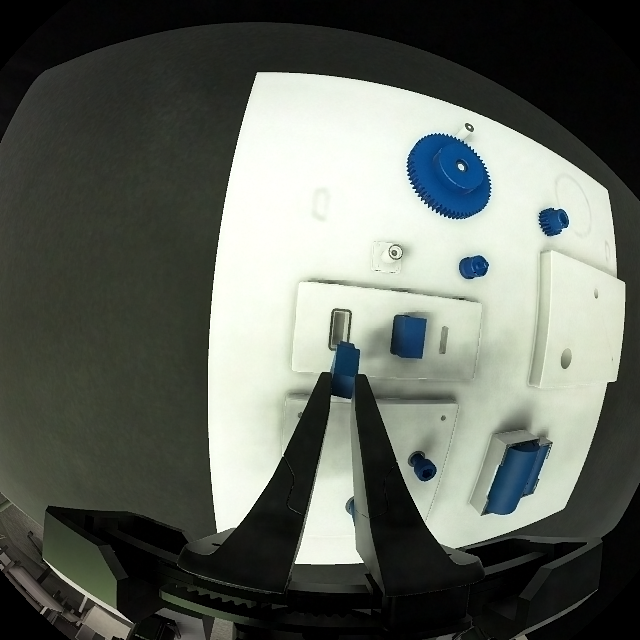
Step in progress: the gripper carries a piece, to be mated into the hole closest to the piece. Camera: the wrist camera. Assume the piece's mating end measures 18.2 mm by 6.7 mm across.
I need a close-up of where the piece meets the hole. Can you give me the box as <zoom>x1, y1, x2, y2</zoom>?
<zoom>260, 300, 380, 420</zoom>
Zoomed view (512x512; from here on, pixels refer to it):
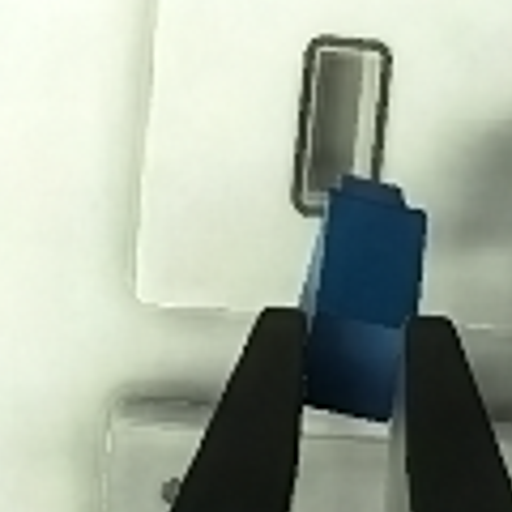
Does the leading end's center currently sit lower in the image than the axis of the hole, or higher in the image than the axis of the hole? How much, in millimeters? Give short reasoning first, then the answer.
Leading end at (350, 256), hole at (341, 128)
Gap along the axis ≈ 24.8 mm
Pushed straight in, it lands at (323, 219)
Its miss has a component of 91.2 px down in the image
Scale that way ≈ 7.73 px/mm
Offset = 91.2 / 7.73 = 11.8 mm
Answer: 11.8 mm lower
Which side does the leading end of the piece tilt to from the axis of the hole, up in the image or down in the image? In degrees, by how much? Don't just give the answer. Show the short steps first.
Leading end at (350, 256)
20 mm back along its center line: (351, 339)
If it were straight, that would be at (381, 297)
The difference has a component of 42.8 px down in the image
At about 10.44 px/mm, that's 42.8 / 10.44 = 4.1 mm
Its rear end leans asin(4.1 / 20) = 12° that way, so its leading end points up in the image
Answer: 12° up
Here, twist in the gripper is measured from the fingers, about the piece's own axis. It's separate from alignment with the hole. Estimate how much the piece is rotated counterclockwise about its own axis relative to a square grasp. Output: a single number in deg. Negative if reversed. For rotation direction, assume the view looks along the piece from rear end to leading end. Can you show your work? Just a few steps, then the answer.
Across its leading end, its midline runs from (320, 249) to (380, 263)
Square in the fingers, that would run from (320, 254) to (381, 258)
So it's rolled about 10° clockwise
Answer: -10
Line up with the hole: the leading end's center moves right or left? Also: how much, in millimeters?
2.3 mm right
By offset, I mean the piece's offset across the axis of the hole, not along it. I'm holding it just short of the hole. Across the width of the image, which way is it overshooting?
To the left.
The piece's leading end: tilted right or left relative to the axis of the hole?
right
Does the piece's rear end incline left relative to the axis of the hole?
yes
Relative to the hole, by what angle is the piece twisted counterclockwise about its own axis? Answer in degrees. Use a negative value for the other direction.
-8
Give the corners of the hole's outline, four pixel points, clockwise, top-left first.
(319, 49), (378, 54), (363, 206), (305, 201)
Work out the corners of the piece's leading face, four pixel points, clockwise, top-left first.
(342, 172), (403, 187), (359, 335), (300, 322)
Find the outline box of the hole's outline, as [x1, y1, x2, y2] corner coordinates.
[305, 49, 378, 206]
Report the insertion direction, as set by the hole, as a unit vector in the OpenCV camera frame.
[-0.06, -0.05, 1.00]
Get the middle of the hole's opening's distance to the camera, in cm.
15.3 cm
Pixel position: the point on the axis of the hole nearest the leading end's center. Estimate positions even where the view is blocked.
(372, 148)
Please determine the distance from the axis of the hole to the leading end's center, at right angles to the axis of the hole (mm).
12.0
